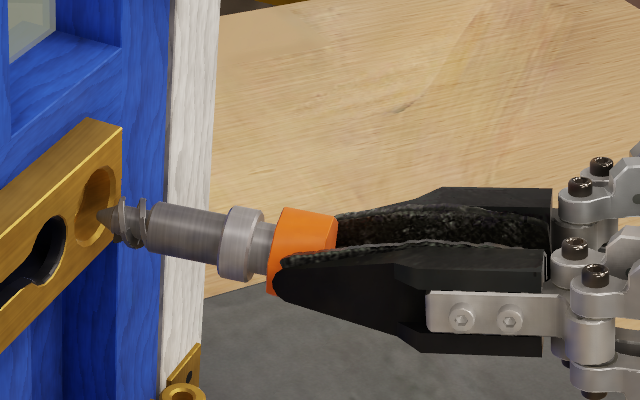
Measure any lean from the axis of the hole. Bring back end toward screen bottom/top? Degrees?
Toward screen bottom, 6°
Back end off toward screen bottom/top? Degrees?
Toward screen top, 6°
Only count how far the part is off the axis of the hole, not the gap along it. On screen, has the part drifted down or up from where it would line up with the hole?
Down
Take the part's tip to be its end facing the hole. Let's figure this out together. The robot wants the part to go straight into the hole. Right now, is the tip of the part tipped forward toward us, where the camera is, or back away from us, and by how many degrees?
Forward toward us, 8 degrees.
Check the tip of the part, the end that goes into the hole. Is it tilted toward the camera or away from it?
Toward the camera
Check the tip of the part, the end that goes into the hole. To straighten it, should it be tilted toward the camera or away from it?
Away from it
